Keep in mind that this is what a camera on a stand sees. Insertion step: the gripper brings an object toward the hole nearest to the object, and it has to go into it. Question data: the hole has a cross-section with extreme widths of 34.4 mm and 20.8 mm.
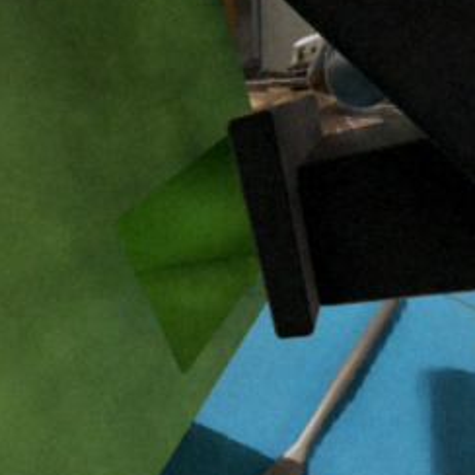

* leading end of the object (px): (285, 197)
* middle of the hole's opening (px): (214, 238)
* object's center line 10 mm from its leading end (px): (376, 176)
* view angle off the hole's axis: 60°
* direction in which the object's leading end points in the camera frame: [-0.91, 0.08, 0.41]
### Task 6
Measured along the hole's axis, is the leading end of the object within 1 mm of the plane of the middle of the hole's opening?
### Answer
no
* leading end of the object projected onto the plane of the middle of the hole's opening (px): (200, 216)
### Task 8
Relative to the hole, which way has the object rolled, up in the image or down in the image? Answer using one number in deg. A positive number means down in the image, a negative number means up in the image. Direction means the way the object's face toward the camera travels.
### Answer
-7
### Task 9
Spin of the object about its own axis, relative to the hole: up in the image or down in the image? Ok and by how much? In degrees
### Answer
7° up
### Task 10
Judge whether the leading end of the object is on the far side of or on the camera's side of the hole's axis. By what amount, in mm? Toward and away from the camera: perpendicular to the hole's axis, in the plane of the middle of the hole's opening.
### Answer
2.4 mm to the camera's side
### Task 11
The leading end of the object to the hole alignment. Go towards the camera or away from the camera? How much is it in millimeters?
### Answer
2.4 mm away
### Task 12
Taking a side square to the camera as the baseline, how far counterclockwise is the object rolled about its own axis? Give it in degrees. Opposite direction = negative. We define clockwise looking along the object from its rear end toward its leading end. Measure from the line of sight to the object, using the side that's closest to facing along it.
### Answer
9
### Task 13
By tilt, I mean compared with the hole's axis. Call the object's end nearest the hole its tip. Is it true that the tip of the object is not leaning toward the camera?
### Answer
No
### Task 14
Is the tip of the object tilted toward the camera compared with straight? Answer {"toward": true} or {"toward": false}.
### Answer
{"toward": true}
